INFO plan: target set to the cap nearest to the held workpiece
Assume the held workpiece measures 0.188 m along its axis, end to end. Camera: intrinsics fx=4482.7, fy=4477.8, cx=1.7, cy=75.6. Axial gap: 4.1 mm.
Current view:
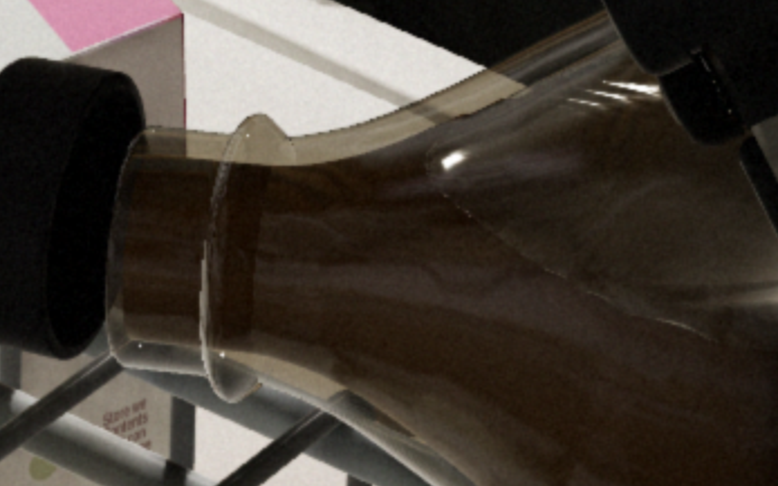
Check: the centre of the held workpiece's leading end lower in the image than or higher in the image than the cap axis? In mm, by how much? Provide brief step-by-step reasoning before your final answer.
Leading end at [128, 245], cap at [95, 217]
Gap along the axis ≈ 4.1 mm
Pushed straight in, it lands at [91, 237]
Its miss has a component of 21.0 px toward the bottom of the picture
Scale that way ≈ 9.83 px/mm
Offset = 21.0 / 9.83 = 2.1 mm
Answer: lower, 2.1 mm
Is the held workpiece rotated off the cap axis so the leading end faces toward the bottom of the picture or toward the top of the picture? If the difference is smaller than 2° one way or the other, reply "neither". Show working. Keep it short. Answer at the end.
Leading end at [128, 245]
50 mm back along its center line: [622, 294]
If it were straight, that would be at [607, 342]
The difference has a component of 51.2 px toward the top of the picture
At about 10.17 px/mm, that's 51.2 / 10.17 = 5.0 mm
Its rear end leans asin(5.0 / 50) = 6° that way, so its leading end points toward the bottom of the picture
Answer: down
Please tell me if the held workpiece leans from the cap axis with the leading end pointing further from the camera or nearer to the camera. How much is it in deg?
nearer, 7°
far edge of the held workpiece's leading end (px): [151, 250]
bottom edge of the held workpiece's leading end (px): [116, 366]
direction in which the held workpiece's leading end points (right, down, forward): [-0.97, -0.09, 0.22]
